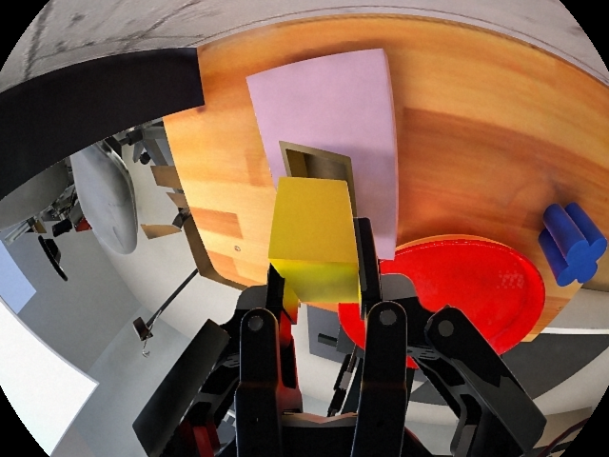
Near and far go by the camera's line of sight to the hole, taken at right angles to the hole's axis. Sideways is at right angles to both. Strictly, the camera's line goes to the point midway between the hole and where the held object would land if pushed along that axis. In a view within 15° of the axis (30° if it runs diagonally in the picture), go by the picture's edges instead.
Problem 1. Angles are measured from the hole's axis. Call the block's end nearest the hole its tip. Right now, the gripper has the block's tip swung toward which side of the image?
Left
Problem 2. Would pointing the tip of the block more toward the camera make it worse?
Yes
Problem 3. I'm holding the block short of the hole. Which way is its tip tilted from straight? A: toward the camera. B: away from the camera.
A
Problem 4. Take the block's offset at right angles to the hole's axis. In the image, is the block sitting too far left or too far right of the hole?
Right
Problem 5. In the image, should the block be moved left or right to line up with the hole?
Left
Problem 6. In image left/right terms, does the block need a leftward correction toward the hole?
Yes
